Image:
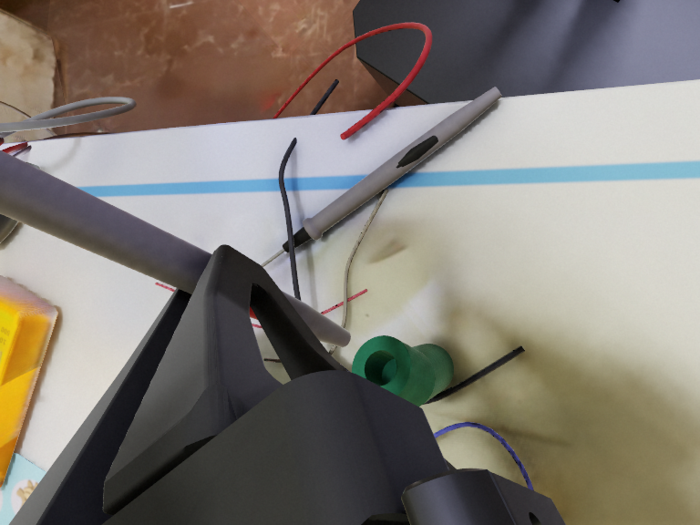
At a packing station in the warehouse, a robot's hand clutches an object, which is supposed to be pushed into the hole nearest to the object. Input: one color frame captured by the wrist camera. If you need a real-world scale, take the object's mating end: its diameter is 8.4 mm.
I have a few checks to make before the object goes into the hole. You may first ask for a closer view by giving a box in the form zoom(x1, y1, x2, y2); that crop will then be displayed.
zoom(280, 250, 440, 410)
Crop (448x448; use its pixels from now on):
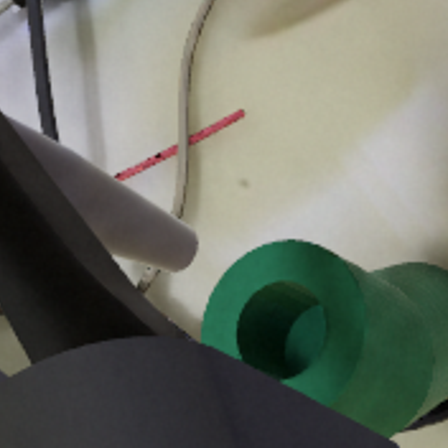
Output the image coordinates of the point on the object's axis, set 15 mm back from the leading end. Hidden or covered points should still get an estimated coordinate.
(103, 214)
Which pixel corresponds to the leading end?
(179, 248)
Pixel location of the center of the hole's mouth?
(280, 330)
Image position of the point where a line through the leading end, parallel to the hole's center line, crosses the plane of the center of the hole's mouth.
(305, 307)
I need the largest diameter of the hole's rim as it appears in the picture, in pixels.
101
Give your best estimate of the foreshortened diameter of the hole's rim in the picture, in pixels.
87
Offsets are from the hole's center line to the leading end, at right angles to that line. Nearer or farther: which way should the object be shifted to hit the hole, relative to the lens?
Farther
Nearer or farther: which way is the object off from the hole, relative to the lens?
Nearer
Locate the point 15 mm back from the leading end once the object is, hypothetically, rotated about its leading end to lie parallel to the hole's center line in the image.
(111, 217)
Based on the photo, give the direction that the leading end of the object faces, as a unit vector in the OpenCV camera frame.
[0.56, 0.37, 0.74]
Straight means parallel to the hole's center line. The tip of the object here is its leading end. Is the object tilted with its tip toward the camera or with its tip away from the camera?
It's tilted 4.8° with its tip toward the camera.
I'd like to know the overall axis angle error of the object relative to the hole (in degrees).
4.8
